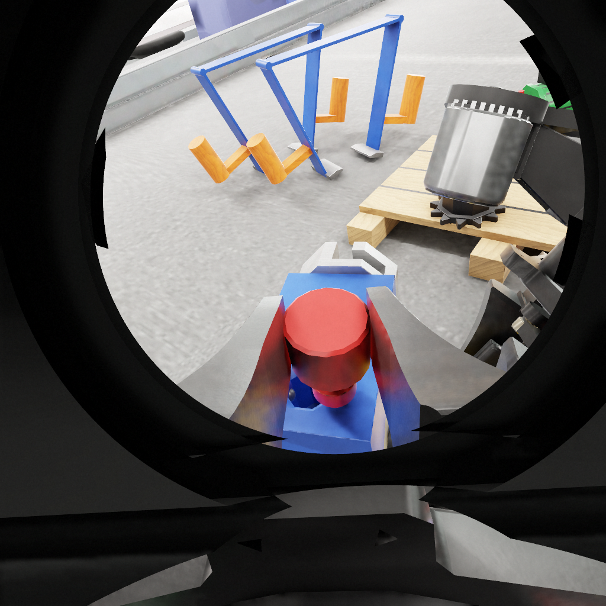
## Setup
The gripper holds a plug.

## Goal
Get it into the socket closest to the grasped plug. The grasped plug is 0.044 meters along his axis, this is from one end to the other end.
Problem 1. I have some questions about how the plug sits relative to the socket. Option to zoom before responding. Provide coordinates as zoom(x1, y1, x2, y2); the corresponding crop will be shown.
zoom(260, 260, 450, 450)
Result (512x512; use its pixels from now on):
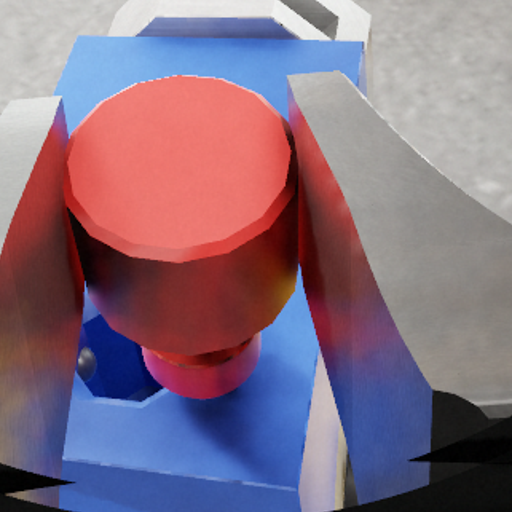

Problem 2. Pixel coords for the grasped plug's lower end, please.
(203, 359)

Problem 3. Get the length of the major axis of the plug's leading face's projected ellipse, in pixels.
98 px

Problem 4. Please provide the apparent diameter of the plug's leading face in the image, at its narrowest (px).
87 px

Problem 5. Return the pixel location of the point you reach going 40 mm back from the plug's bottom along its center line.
(180, 179)

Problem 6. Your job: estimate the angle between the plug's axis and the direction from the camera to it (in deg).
30 degrees

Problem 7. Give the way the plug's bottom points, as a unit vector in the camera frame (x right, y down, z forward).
[0.12, 0.66, 0.74]

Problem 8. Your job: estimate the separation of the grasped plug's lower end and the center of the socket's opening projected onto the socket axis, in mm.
2.1 mm

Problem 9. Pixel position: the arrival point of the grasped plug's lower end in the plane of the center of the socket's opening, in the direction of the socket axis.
(205, 368)

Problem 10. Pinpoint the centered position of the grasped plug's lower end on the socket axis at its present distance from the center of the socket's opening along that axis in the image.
(126, 330)

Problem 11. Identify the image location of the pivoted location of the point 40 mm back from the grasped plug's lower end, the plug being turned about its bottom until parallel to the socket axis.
(154, 153)

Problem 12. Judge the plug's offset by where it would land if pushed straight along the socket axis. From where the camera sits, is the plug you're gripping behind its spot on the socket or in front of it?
In front

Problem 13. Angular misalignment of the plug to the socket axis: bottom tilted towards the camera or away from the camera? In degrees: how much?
Away, 7 degrees

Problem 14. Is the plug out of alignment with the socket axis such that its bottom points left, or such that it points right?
Left
